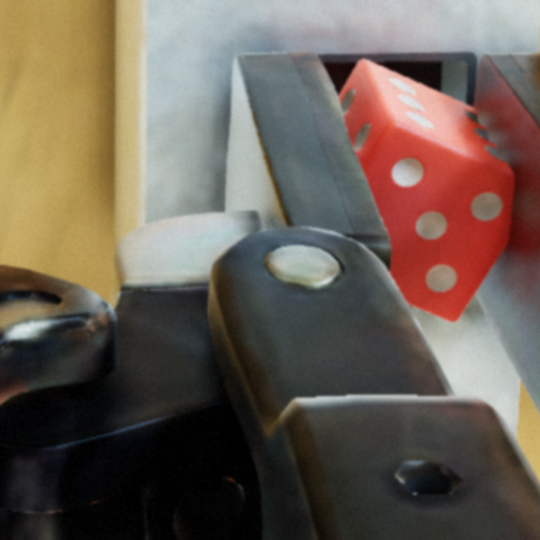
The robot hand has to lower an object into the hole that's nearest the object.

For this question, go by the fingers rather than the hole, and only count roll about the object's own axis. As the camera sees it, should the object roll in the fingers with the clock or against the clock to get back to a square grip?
against the clock

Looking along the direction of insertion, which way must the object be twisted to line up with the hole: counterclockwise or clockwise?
counterclockwise

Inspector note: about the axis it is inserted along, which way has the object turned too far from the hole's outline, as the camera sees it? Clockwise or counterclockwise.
clockwise

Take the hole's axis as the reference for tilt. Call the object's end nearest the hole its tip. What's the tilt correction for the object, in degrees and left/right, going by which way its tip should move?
2° left

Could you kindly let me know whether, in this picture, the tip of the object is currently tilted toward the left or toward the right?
The tip is tilted toward the right.

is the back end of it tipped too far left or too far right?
left

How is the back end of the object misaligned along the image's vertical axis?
Tilted down

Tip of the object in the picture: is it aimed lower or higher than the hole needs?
higher

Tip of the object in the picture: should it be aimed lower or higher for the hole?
lower
